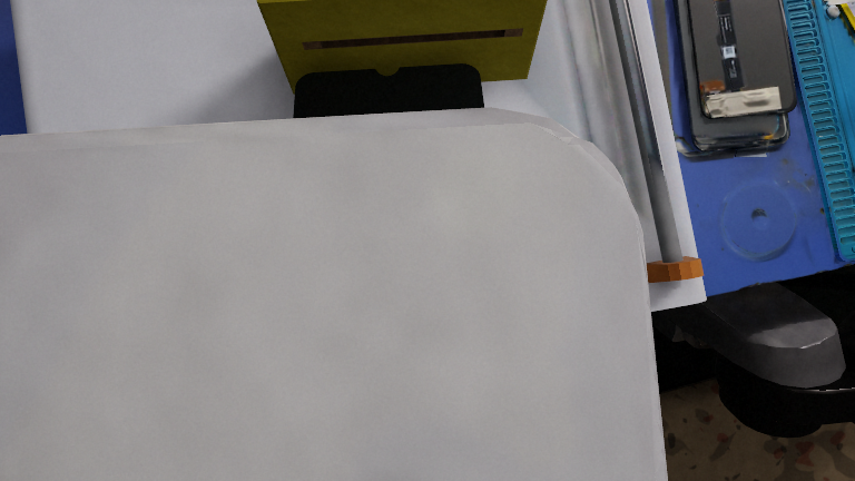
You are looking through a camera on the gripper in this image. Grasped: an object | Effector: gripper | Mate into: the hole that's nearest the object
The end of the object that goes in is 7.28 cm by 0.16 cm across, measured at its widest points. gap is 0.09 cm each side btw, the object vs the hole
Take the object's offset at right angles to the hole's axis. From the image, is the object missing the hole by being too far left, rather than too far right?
Yes

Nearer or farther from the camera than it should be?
farther

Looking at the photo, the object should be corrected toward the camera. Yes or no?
Yes
